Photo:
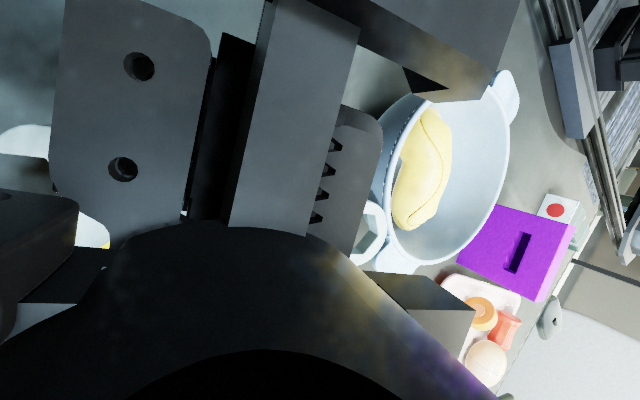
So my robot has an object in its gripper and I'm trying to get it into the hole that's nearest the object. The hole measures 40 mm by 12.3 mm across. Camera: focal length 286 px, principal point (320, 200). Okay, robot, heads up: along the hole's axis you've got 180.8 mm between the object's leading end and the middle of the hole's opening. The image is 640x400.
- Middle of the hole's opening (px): (516, 252)
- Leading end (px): (380, 234)
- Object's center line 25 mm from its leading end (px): (346, 230)
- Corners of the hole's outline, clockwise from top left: (517, 229), (532, 234), (515, 274), (501, 268)
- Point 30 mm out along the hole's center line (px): (501, 250)
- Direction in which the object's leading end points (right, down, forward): [0.86, 0.15, 0.49]
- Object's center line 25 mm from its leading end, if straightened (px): (349, 230)
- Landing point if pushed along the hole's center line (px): (514, 252)
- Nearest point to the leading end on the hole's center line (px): (382, 234)
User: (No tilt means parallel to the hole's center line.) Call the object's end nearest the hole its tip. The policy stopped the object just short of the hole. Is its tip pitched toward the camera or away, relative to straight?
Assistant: Its tip is pitched toward the camera.
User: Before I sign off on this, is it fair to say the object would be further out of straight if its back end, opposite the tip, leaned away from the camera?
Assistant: Yes
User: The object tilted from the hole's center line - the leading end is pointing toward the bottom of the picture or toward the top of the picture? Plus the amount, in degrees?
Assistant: 1 deg up
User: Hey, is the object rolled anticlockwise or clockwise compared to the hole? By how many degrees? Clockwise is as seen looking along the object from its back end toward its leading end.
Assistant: 1 deg clockwise
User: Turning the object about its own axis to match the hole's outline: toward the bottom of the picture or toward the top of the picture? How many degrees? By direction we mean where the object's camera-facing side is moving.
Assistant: 1 deg up
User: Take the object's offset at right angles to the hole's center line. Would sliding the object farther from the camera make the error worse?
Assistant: Yes
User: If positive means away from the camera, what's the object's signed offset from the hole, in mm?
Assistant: +1.5 mm
